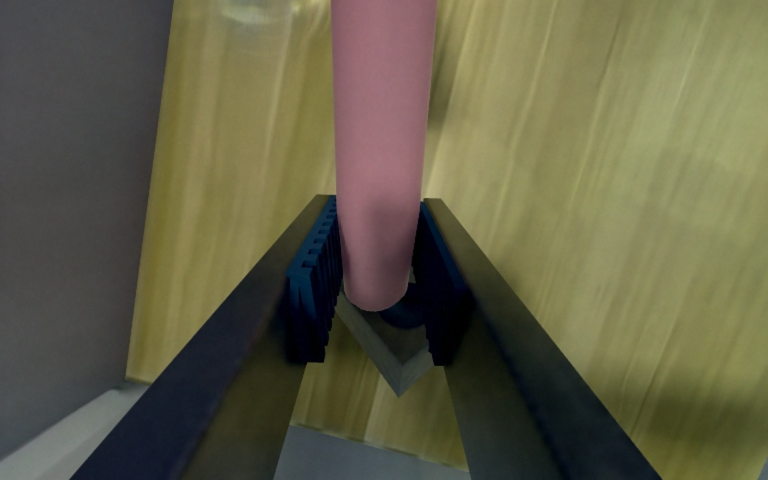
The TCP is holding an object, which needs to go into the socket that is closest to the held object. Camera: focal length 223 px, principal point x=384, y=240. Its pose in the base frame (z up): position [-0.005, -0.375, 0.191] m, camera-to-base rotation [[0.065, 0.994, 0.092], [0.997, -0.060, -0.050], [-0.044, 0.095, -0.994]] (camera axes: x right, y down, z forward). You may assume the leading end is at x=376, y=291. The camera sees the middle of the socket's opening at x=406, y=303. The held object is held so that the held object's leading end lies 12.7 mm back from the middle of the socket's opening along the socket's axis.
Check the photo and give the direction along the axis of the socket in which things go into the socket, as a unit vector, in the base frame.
[0.86, -0.09, -0.50]
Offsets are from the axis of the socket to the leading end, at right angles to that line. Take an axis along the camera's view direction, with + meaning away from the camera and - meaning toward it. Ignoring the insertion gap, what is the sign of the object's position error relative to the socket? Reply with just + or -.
-
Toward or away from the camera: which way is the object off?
Toward the camera
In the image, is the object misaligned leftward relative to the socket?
Yes
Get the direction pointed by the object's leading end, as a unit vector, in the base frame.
[0.86, -0.11, -0.50]
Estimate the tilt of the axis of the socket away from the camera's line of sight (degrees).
39 deg
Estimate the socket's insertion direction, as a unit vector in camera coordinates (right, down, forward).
[-0.01, 0.81, 0.58]
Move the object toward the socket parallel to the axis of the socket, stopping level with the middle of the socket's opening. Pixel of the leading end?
x=376, y=312
